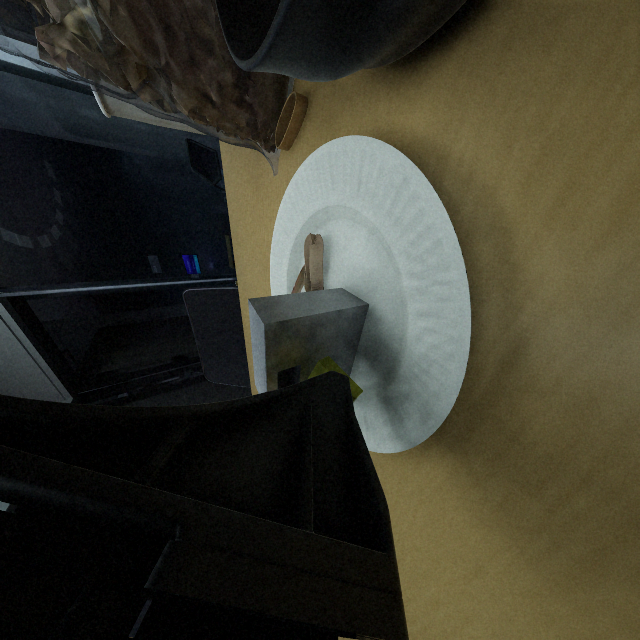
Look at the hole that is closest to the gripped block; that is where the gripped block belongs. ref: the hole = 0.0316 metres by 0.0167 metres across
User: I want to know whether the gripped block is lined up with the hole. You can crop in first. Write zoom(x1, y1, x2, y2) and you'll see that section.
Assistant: zoom(250, 320, 370, 440)
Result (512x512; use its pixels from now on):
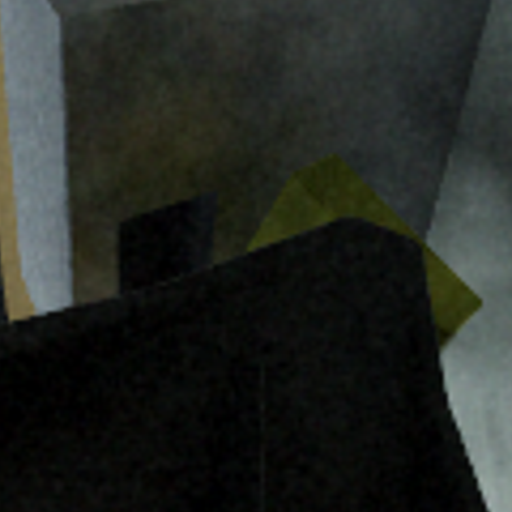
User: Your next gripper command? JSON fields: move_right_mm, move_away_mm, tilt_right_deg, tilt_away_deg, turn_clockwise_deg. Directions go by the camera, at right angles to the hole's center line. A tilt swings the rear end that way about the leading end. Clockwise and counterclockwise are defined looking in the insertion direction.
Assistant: {"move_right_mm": -20.7, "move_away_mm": 2.0, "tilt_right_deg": -6, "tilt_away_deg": -18, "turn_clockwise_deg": -14}
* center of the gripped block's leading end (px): (281,214)
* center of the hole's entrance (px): (166,275)
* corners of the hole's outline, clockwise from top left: (117,222), (218,189), (206,319), (117,357)
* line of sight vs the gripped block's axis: 74°
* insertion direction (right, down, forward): [-0.52, -0.48, 0.71]
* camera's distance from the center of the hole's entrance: 14.2 cm
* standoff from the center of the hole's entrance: 4.9 mm
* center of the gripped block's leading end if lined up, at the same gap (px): (178,297)
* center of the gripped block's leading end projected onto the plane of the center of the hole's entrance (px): (266,194)
